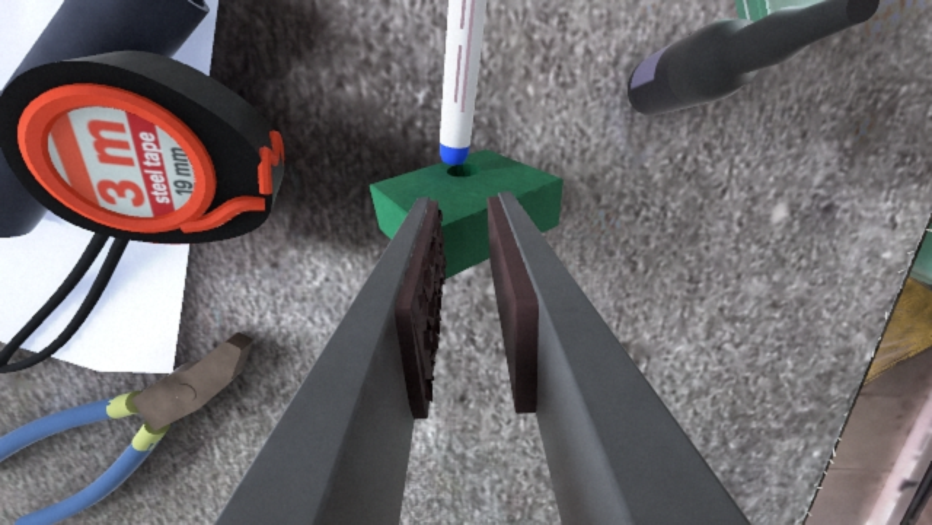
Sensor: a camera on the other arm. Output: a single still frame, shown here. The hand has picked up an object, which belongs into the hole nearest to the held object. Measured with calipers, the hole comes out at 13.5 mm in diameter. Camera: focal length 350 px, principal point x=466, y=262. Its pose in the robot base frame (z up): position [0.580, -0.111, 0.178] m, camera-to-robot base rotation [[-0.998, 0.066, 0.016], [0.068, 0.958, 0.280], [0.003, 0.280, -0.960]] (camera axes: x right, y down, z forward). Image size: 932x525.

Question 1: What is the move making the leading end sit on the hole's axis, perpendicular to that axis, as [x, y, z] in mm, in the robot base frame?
[-4.0, -0.4, -1.0]
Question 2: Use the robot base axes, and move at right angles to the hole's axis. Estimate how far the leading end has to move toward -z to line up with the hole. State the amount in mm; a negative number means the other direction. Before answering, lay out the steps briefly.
Move to the right ≈ 4.0 mm, along [-1.00, -0.01, -0.02]
Move away from the viewer ≈ 1.0 mm, along [0.02, -0.34, -0.94]
z: 4.0 × -0.02 + 1.0 × -0.94 = -1.0 mm
=> 1.0
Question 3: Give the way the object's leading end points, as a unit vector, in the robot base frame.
[0.17, 0.92, -0.36]
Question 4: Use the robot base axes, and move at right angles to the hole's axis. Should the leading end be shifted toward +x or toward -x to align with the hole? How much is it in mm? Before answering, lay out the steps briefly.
Move to the right ≈ 4.0 mm, along [-1.00, -0.01, -0.02]
Move away from the viewer ≈ 1.0 mm, along [0.02, -0.34, -0.94]
x: 4.0 × -1.0 + 1.0 × 0.02 = -4.0 mm
=> -x, 4.0 mm
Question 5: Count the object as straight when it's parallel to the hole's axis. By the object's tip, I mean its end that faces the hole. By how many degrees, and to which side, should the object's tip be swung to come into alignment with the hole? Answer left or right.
10 degrees, right
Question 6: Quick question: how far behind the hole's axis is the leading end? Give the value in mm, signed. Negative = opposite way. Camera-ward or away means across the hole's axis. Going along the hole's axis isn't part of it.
-1.0
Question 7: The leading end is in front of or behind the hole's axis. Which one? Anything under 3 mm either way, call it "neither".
neither
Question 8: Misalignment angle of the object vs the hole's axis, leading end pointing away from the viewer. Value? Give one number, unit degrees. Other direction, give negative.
1
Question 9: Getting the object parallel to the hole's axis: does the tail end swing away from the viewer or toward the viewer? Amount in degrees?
away, 1°
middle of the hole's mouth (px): x=463, y=170
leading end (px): x=452, y=164
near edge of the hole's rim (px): x=464, y=177
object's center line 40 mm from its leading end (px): x=463, y=45
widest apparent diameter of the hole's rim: 35 px
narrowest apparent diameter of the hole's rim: 13 px
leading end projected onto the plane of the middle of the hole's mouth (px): x=453, y=171
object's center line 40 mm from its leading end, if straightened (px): x=442, y=44
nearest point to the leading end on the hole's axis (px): x=463, y=163
